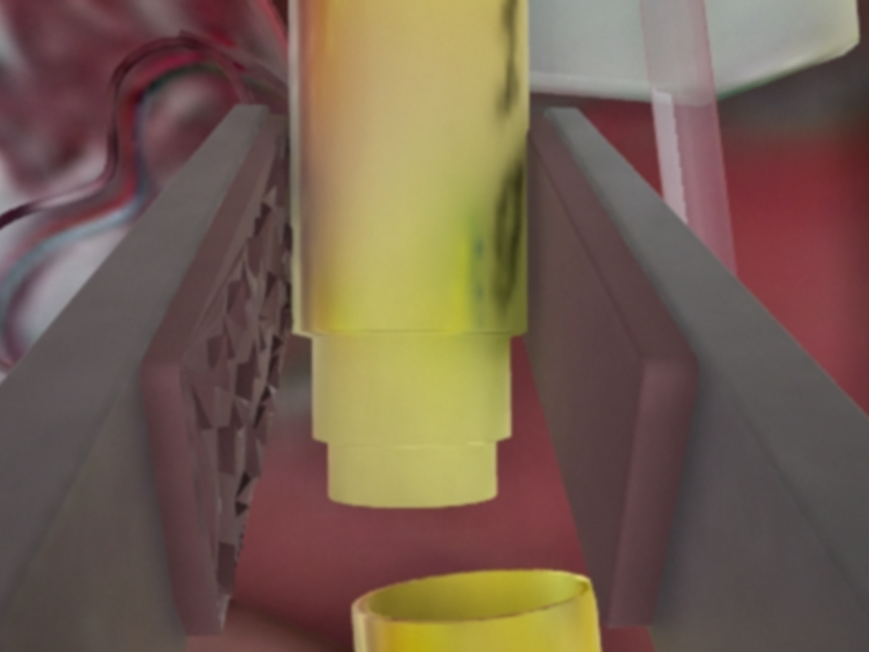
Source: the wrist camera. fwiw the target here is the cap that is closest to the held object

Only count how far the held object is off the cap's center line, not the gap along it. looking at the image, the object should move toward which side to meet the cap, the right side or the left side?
the right side
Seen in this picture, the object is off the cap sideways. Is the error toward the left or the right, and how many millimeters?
Toward the left, 5.1 mm
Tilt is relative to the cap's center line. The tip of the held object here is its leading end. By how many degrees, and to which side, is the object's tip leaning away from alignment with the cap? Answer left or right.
5 degrees, left
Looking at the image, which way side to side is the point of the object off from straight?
Left
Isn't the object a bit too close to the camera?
No
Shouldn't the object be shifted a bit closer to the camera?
Yes
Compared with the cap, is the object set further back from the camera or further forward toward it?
Further back
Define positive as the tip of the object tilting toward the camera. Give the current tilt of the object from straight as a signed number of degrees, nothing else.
-3
